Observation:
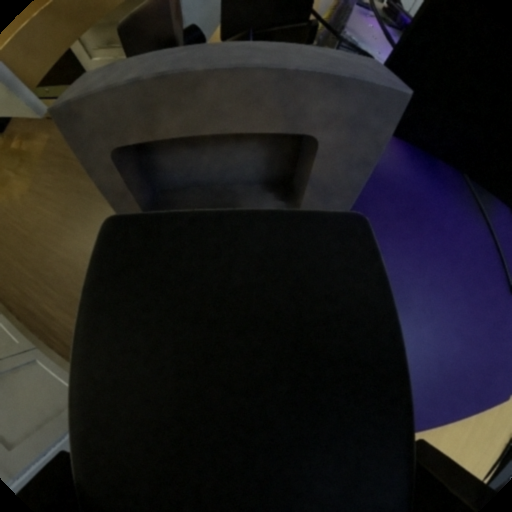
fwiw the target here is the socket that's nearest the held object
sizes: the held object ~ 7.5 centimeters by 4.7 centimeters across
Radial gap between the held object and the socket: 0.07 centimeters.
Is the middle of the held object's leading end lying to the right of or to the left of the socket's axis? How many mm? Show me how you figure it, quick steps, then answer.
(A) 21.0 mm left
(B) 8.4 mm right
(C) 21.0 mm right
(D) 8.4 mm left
Leading end at (235, 250), socket at (214, 182)
Gap along the axis ≈ 31.1 mm
Pushed straight in, it lands at (235, 179)
Its miss has a component of 20.9 px to the right
Scale that way ≈ 2.49 px/mm
Offset = 20.9 / 2.49 = 8.4 mm
=> B
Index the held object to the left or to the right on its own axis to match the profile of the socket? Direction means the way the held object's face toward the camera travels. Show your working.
Across its leading end, its midline runs from (133, 252) to (338, 248)
Matched to the socket, that would run from (134, 253) to (339, 246)
So it's rolled about 2° to the right
=> Left
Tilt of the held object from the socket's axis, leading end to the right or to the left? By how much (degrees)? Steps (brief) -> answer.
Leading end at (235, 250)
50 mm back along its center line: (240, 413)
If it were straight, that would be at (239, 410)
The difference has a component of 0.7 px to the left
At about 3.67 px/mm, that's 0.7 / 3.67 = 0.2 mm
Its tail end leans asin(0.2 / 50) = 0° that way
=> 0 degrees
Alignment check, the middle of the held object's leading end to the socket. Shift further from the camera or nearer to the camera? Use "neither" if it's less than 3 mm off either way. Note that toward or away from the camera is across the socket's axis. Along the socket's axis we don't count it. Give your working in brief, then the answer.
Leading end at (235, 250), socket at (214, 182)
Gap along the axis ≈ 31.1 mm
Pushed straight in, it lands at (235, 179)
Its miss has a component of 3.7 px nearer to the camera
Scale that way ≈ 1.68 px/mm
Offset = 3.7 / 1.68 = 2.2 mm
=> neither
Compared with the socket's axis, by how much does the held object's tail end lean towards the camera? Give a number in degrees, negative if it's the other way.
5
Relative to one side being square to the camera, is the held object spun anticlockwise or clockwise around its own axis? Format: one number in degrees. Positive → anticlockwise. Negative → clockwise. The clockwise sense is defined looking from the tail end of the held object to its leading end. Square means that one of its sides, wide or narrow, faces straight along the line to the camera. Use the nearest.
1
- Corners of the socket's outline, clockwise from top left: (106, 149), (321, 135), (297, 214), (147, 220)
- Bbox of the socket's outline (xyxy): [106, 135, 321, 220]
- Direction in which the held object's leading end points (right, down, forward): [-0.05, -0.87, 0.50]
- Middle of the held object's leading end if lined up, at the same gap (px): (210, 252)
